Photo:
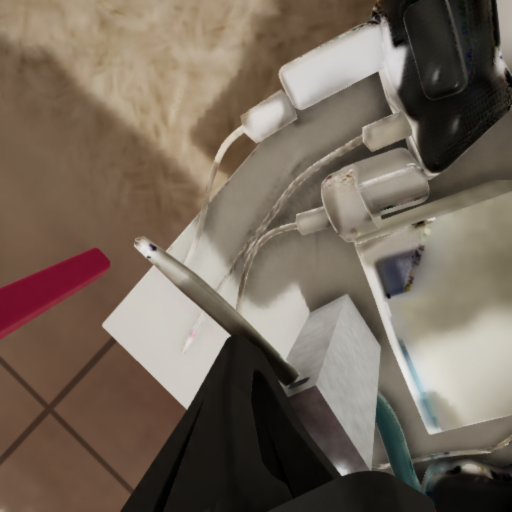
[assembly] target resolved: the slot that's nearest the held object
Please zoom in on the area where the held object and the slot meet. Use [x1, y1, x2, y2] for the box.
[230, 300, 330, 400]
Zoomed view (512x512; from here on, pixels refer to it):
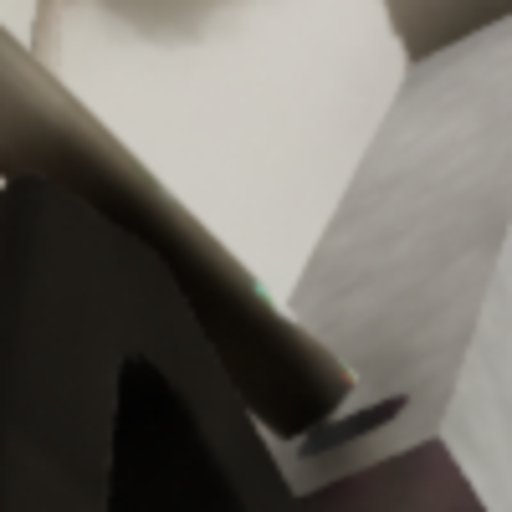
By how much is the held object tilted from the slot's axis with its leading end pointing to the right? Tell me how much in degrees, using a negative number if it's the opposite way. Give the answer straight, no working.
+15
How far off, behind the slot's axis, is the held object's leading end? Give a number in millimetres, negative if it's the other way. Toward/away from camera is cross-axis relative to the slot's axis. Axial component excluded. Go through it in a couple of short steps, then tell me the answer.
Leading end at (328,417), slot at (352,426)
Gap along the axis ≈ 0.1 mm
Pushed straight in, it lands at (329,418)
Its miss has a component of 19.7 px away from the viewer
Scale that way ≈ 4.69 px/mm
Offset = 19.7 / 4.69 = 4.2 mm
=> +4.2
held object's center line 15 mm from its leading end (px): (174,276)
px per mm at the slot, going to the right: 14.5
